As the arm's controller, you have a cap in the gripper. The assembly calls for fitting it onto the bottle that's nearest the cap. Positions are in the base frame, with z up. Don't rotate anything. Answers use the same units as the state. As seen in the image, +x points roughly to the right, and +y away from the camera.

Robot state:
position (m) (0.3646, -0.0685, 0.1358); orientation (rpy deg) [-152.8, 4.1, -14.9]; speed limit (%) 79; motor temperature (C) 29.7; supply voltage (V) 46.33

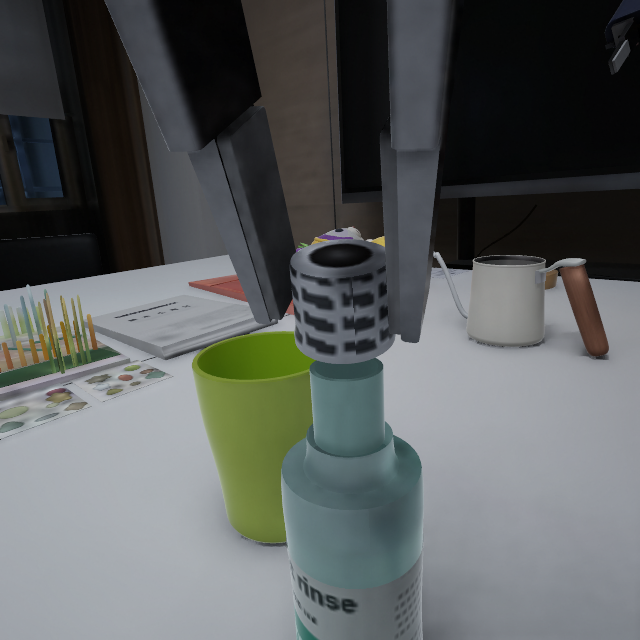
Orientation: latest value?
[-152.8, 4.1, -14.9]
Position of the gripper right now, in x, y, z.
(0.3646, -0.0685, 0.1358)
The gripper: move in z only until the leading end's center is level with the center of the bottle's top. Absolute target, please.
(0.3646, -0.0685, 0.1279)
